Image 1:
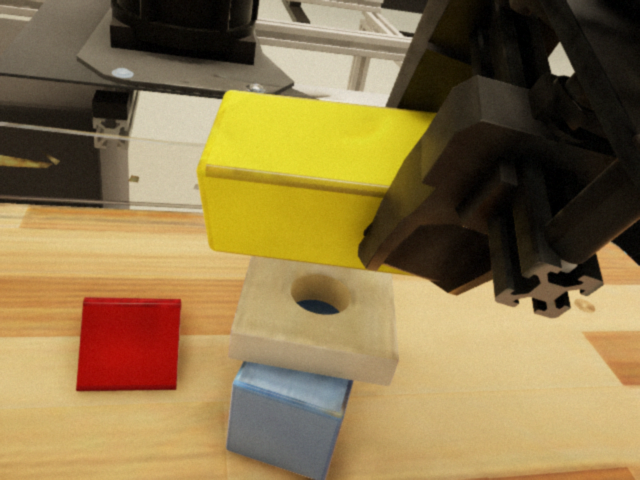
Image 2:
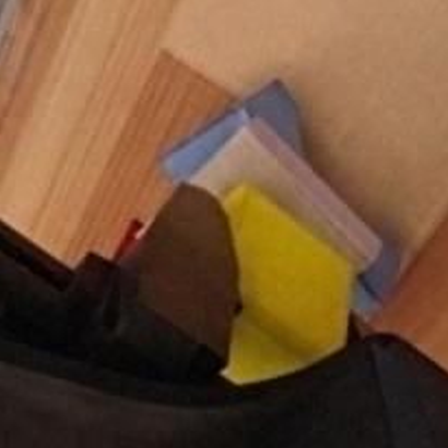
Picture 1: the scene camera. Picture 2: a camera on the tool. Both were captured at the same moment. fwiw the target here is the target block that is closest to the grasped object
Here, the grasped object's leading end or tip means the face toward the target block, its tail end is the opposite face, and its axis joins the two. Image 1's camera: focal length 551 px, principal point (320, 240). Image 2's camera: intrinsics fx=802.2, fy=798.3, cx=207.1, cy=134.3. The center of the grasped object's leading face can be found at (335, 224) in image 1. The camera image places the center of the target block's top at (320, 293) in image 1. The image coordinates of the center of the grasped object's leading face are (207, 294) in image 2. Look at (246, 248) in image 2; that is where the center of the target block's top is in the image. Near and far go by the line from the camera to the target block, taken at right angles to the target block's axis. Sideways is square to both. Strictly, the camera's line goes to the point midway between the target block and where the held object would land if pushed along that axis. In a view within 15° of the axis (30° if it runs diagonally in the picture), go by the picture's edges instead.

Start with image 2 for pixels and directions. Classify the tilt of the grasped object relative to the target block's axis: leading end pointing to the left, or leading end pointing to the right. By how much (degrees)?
17.3° left

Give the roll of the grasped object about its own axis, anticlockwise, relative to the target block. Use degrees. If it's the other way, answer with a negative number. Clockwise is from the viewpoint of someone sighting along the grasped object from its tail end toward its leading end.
-1.4

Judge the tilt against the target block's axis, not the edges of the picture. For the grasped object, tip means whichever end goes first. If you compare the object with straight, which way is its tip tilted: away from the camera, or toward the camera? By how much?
Toward the camera, 7.6 degrees

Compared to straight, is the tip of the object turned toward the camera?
Yes

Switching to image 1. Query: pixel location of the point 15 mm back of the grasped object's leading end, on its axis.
(339, 184)

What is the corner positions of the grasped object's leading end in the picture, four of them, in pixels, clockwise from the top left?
(233, 173), (449, 198), (451, 284), (208, 253)

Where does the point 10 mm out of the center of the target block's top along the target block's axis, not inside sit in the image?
(326, 265)

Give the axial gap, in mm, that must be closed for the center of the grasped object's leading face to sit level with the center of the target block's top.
24 mm

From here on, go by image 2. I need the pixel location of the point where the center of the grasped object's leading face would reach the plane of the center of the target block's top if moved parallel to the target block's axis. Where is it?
(247, 249)

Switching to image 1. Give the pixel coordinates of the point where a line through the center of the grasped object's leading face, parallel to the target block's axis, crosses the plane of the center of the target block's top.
(319, 293)
